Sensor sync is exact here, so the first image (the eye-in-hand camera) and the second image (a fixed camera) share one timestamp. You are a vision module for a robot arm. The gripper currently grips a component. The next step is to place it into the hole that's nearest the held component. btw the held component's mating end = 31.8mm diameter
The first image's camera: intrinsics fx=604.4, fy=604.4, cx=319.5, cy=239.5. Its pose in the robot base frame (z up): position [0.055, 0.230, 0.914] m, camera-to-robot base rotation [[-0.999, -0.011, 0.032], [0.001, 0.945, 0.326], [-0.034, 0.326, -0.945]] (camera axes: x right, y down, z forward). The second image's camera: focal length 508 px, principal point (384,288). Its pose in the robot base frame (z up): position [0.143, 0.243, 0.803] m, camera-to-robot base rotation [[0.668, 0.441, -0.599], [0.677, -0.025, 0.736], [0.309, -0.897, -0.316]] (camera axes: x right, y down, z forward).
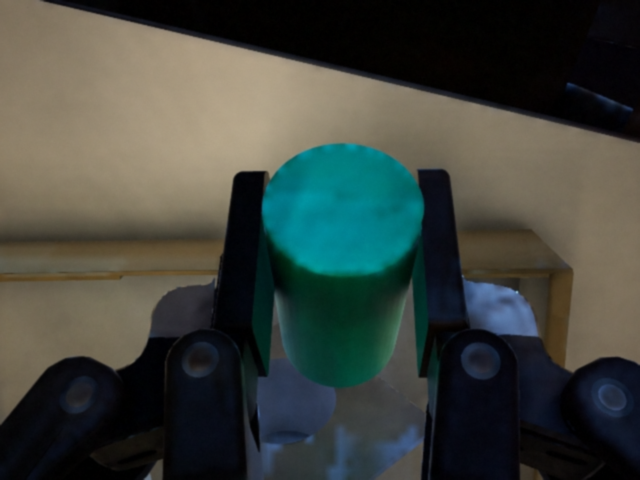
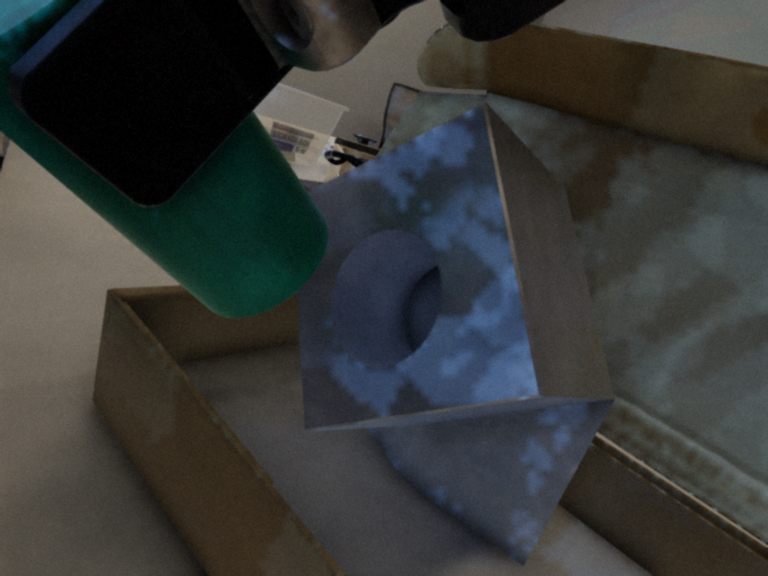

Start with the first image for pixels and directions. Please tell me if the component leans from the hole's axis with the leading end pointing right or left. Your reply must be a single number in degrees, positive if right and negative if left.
1

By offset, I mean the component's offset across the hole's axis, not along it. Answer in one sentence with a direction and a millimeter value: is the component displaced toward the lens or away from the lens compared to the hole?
It is displaced 1.7 mm away from the lens.

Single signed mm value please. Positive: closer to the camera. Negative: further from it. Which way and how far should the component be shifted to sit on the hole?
1.7

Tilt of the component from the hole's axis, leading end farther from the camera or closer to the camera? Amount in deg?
26 deg farther

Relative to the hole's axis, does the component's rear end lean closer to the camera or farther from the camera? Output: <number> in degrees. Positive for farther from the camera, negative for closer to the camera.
-26
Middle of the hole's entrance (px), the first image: (280,397)
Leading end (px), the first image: (338,331)
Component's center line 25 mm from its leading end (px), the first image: (340,289)
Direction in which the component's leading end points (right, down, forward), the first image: [0.01, 0.53, 0.85]
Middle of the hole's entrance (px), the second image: (381,297)
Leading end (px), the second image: (263,257)
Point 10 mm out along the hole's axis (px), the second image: (354,289)
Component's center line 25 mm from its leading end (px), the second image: (192,175)
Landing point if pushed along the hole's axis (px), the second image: (333,277)
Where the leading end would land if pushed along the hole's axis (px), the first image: (337,391)
